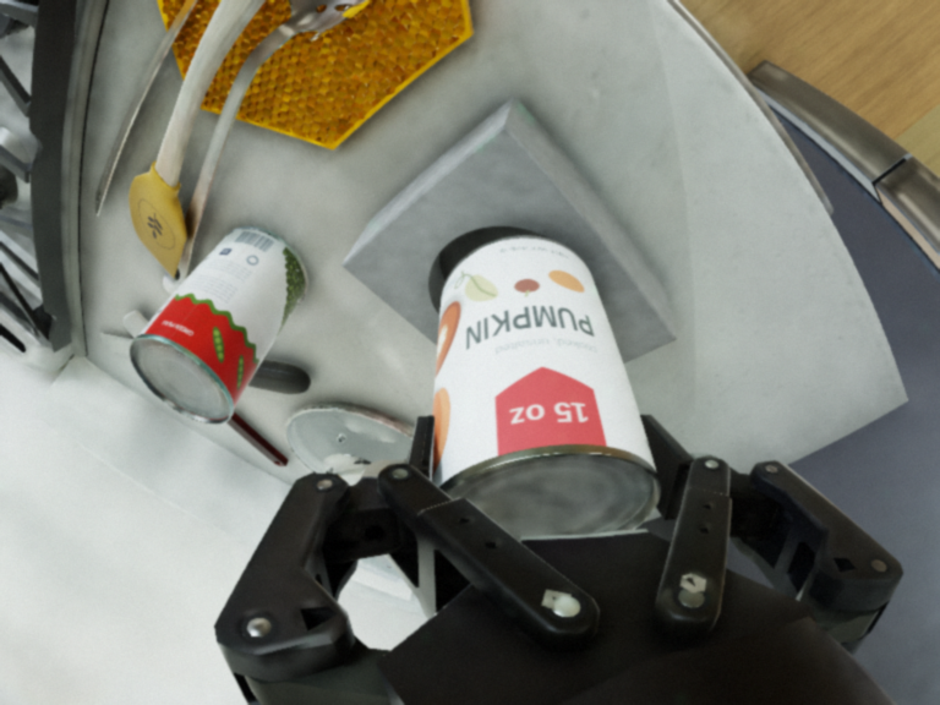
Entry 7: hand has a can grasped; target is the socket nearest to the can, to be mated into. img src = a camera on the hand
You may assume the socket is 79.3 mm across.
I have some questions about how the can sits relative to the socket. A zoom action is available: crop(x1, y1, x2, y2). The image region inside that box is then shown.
crop(320, 160, 750, 590)
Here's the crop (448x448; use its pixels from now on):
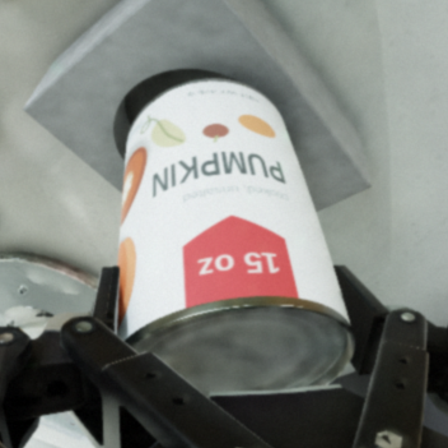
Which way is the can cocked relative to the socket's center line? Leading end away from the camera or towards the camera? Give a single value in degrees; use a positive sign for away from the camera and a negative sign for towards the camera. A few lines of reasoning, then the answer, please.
Leading end at (206, 148)
50 mm back along its center line: (218, 226)
If it were straight, that would be at (194, 230)
The difference has a component of 6.0 px towards the camera
At about 1.73 px/mm, that's 6.0 / 1.73 = 3.5 mm
Its rear end leans asin(3.5 / 50) = 4° that way, so its leading end points away from the camera
Answer: +4
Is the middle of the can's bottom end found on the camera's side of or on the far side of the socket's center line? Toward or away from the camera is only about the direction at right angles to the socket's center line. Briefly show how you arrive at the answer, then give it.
Leading end at (206, 148), socket at (193, 139)
Gap along the axis ≈ 10.8 mm
Pushed straight in, it lands at (208, 133)
Its miss has a component of 8.3 px towards the camera
Scale that way ≈ 1.64 px/mm
Offset = 8.3 / 1.64 = 5.1 mm
Answer: Camera's side
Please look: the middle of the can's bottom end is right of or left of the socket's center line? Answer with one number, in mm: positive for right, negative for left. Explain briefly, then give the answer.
Leading end at (206, 148), socket at (193, 139)
Gap along the axis ≈ 10.8 mm
Pushed straight in, it lands at (208, 133)
Its miss has a component of 14.7 px right
Scale that way ≈ 2.09 px/mm
Offset = 14.7 / 2.09 = 7.0 mm
Answer: +7.0
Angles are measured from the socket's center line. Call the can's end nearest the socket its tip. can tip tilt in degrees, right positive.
-10
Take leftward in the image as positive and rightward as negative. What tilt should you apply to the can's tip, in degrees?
-10°
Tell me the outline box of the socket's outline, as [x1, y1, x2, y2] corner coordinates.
[113, 69, 275, 197]
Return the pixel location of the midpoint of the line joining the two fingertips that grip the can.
(221, 282)
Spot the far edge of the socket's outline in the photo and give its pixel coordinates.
(184, 196)
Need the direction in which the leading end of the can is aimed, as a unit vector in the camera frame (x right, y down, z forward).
[-0.01, -0.68, 0.74]
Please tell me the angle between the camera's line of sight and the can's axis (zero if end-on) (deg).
37°
